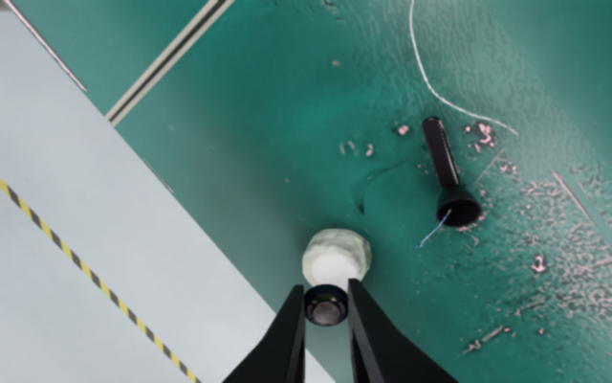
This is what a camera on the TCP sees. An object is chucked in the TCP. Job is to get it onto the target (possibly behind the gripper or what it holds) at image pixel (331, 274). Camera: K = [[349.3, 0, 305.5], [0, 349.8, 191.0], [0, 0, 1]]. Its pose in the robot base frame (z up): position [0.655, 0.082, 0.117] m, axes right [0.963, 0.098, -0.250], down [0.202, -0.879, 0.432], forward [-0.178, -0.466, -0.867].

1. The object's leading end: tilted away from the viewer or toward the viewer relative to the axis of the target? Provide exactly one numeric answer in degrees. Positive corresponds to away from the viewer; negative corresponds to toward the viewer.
3
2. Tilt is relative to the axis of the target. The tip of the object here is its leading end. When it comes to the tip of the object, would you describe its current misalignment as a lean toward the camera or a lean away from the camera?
Away
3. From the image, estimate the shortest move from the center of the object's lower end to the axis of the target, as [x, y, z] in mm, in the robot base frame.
[-1.0, -2.0, 0.0]
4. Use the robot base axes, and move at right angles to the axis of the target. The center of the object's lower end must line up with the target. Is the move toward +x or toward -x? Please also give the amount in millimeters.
1.0 mm -x
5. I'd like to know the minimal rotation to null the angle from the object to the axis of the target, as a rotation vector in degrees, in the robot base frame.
[2, -13, 0]
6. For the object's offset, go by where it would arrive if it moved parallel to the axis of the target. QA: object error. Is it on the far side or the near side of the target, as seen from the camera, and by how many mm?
Near side, 2.0 mm
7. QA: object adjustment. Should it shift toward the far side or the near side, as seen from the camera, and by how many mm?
Far side, 2.0 mm
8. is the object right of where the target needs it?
yes
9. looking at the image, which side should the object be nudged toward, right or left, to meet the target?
left
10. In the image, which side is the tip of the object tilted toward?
Left
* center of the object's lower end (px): (325, 302)
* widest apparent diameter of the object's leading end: 48 px
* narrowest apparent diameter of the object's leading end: 37 px
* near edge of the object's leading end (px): (330, 284)
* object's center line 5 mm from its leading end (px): (326, 313)
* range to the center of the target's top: 13.6 cm
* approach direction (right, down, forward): [0.25, -0.43, 0.87]
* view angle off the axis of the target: 41 degrees
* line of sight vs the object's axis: 44 degrees
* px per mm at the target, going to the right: 2.7
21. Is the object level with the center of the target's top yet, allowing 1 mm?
no
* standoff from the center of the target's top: 16.7 mm
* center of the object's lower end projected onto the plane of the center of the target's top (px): (334, 271)
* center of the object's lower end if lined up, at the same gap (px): (322, 306)
